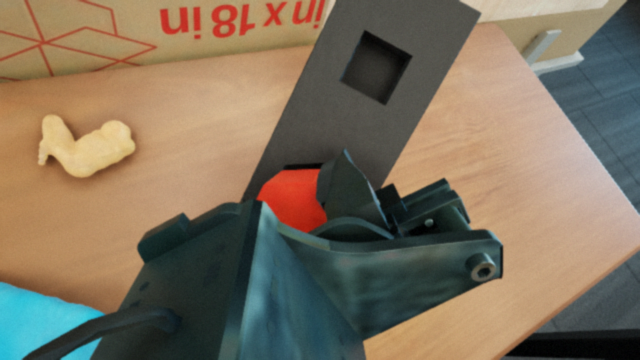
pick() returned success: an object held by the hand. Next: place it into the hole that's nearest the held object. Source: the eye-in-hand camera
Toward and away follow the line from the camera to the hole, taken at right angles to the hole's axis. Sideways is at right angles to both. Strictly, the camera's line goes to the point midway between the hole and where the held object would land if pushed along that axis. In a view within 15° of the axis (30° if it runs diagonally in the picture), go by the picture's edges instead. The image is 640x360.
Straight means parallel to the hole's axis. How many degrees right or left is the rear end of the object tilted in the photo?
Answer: 2.8° left.
